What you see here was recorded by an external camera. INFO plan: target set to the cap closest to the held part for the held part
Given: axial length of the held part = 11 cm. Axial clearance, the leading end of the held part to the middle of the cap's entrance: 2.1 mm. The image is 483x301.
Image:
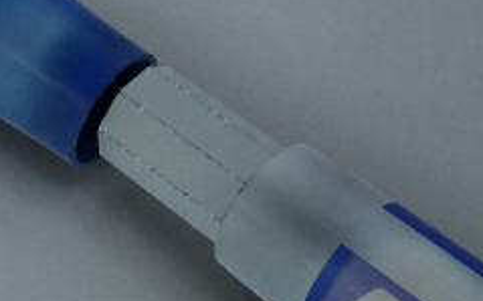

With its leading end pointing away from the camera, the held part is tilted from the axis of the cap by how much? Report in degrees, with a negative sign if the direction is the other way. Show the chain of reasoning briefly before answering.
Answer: If it were straight, the held part would be seen about 71° from end-on
It's seen about 65° from end-on
Its rear end leans 71 - 65 = 6° towards the camera, so its leading end points away from the camera
=> 6

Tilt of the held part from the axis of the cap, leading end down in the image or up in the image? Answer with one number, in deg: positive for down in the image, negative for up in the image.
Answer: -2

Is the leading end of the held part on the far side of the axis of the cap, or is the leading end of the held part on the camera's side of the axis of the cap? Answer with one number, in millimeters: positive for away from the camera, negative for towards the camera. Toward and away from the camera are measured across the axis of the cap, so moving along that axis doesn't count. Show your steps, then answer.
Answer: Leading end at x=135, y=110, cap at x=114, y=111
Gap along the axis ≈ 2.1 mm
Pushed straight in, it lands at x=120, y=100
Its miss has a component of 1.6 px towards the camera
Scale that way ≈ 2.88 px/mm
Offset = 1.6 / 2.88 = 0.6 mm
=> -0.6

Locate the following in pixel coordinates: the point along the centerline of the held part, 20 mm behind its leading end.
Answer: x=271, y=210

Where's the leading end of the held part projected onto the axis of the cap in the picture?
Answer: x=129, y=121

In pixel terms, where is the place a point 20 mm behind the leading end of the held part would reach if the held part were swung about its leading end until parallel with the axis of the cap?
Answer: x=278, y=209
